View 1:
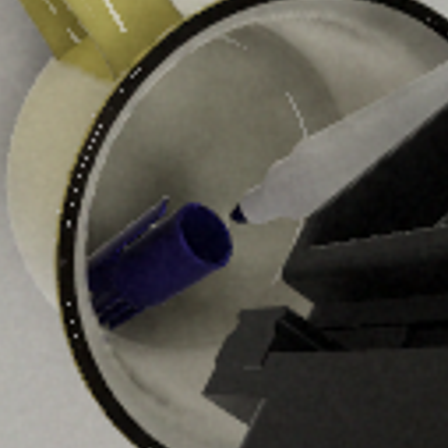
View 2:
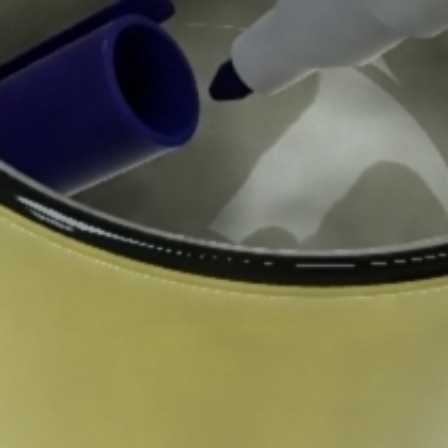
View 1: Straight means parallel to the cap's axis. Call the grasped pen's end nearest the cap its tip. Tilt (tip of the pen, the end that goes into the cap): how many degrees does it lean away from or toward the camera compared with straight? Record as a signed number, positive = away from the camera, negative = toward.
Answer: 9°
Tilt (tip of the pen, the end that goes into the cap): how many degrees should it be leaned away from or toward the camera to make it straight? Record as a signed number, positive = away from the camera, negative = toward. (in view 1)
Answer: -9°
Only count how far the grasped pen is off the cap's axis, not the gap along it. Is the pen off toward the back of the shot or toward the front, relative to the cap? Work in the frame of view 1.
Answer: Toward the back
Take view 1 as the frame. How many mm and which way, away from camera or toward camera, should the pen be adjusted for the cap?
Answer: 4.4 mm toward the camera.
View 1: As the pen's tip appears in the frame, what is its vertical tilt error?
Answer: Tip tilted up
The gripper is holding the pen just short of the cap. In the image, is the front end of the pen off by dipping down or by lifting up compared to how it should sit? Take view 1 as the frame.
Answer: up
